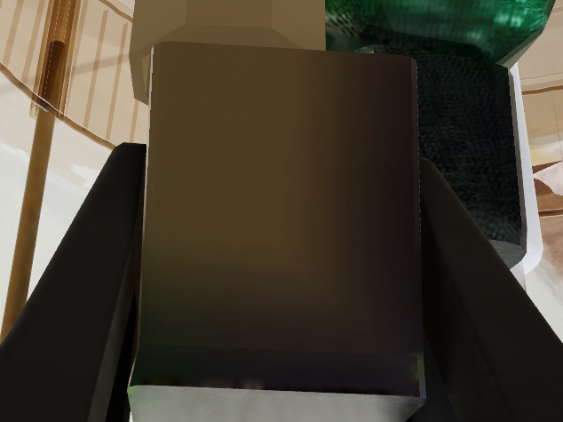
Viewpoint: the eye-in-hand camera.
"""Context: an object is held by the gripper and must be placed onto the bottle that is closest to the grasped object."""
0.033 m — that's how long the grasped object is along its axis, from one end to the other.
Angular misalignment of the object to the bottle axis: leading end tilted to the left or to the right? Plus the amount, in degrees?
left, 0.1°

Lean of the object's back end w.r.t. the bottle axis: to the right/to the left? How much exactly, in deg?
right, 0.1°

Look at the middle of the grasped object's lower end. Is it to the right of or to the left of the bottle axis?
right

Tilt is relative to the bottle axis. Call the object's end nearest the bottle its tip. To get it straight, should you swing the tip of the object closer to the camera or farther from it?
farther

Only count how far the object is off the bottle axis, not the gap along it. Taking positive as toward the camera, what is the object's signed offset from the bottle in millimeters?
-3 mm

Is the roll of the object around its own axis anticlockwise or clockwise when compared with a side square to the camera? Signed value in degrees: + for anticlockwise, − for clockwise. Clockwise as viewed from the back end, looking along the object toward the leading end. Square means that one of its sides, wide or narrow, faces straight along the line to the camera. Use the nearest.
-4.6

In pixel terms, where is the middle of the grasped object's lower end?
[273, 118]

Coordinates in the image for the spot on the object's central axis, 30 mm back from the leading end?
[268, 383]

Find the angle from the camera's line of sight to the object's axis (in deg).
62.5°

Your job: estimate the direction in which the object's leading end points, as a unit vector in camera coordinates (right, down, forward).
[0.03, -0.87, 0.49]

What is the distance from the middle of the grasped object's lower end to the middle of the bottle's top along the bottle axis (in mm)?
3 mm

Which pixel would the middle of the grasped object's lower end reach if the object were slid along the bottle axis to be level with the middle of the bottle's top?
[273, 95]
